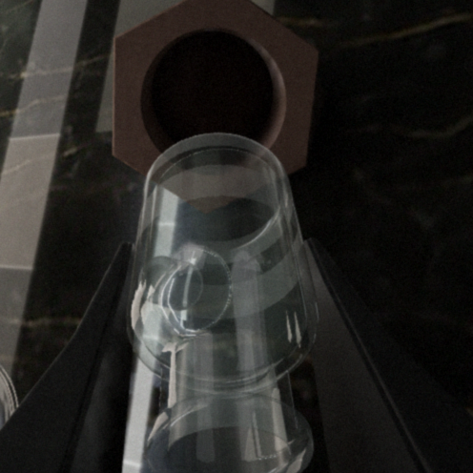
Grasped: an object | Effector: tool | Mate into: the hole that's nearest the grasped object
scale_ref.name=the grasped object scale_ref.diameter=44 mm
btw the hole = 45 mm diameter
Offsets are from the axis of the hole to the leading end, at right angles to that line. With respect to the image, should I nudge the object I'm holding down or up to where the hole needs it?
up
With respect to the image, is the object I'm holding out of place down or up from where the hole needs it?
down
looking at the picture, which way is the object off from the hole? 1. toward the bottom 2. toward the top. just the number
1
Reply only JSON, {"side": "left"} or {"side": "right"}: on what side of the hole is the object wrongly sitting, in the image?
{"side": "right"}
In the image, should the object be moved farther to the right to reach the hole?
No
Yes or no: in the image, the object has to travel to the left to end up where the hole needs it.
Yes
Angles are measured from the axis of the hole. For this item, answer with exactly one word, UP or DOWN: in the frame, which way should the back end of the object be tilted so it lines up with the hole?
UP
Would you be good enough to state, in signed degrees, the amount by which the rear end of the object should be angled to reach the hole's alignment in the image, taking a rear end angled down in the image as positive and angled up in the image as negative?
-22°
